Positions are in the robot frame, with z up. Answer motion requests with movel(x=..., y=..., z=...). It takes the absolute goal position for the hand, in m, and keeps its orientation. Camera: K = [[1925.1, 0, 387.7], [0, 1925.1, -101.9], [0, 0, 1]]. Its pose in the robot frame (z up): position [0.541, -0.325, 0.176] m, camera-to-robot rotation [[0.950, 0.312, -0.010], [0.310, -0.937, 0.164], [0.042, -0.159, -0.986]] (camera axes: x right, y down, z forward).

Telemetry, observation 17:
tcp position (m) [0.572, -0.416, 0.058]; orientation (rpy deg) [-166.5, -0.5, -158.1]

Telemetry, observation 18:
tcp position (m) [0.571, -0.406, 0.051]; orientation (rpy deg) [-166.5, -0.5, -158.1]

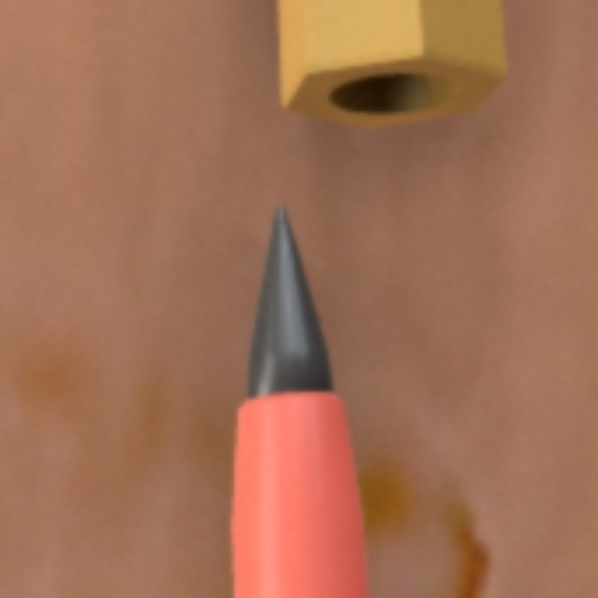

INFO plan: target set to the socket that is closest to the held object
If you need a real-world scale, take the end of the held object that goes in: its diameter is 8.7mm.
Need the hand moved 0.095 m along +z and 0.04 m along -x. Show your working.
Now at [0.571, -0.406, 0.051]
Move by [-0.040, 0.000, 0.095]
x: 0.571 - 0.040 = 0.531
y: -0.406 + 0.000 = -0.406
z: 0.051 + 0.095 = 0.146
Final answer: movel(x=0.531, y=-0.406, z=0.146)

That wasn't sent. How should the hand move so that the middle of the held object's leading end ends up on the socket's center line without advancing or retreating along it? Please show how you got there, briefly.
Now at [0.571, -0.406, 0.051]
Move by [0.009, 0.002, -0.004]
x: 0.571 + 0.009 = 0.580
y: -0.406 + 0.002 = -0.404
z: 0.051 - 0.004 = 0.047
Final answer: movel(x=0.580, y=-0.404, z=0.047)

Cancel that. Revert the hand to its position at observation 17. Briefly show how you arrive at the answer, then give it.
Now at [0.571, -0.406, 0.051]
Move by [0.001, -0.010, 0.007]
x: 0.571 + 0.001 = 0.572
y: -0.406 - 0.010 = -0.416
z: 0.051 + 0.007 = 0.058
Final answer: movel(x=0.572, y=-0.416, z=0.058)
